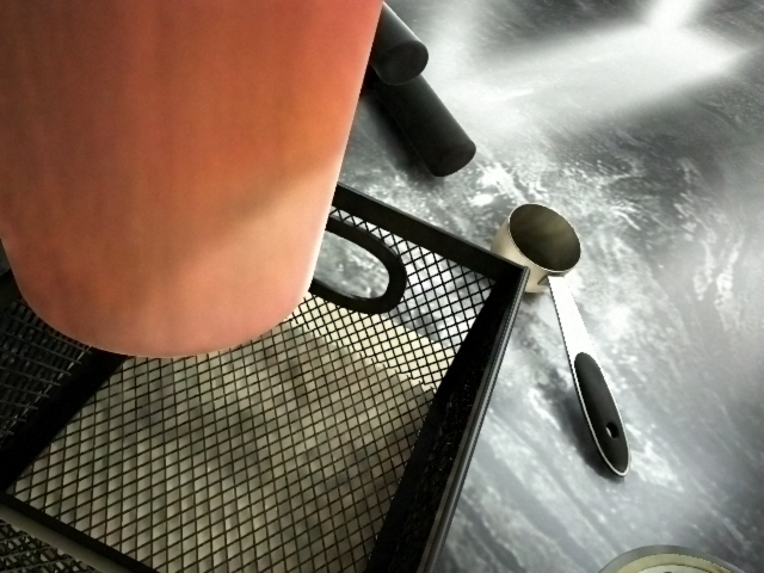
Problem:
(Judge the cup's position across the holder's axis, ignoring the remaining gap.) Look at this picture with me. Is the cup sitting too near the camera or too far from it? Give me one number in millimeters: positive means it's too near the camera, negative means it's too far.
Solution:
-7 mm

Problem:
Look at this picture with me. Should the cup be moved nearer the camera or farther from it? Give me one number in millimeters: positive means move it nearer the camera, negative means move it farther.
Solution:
+7 mm

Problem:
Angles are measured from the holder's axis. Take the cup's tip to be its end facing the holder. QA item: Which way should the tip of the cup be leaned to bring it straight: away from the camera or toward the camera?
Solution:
The tip should be leaned 7° away from the camera.

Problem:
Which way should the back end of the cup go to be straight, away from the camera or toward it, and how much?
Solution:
Toward the camera, 7 degrees.

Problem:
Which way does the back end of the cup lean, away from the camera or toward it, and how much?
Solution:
Away from the camera, 7 degrees.

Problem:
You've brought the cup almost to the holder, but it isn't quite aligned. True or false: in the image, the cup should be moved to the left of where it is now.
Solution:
False

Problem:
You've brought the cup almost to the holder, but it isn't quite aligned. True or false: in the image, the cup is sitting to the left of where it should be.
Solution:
True

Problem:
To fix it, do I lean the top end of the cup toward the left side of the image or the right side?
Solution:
Right side

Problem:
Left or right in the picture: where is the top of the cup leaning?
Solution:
Left
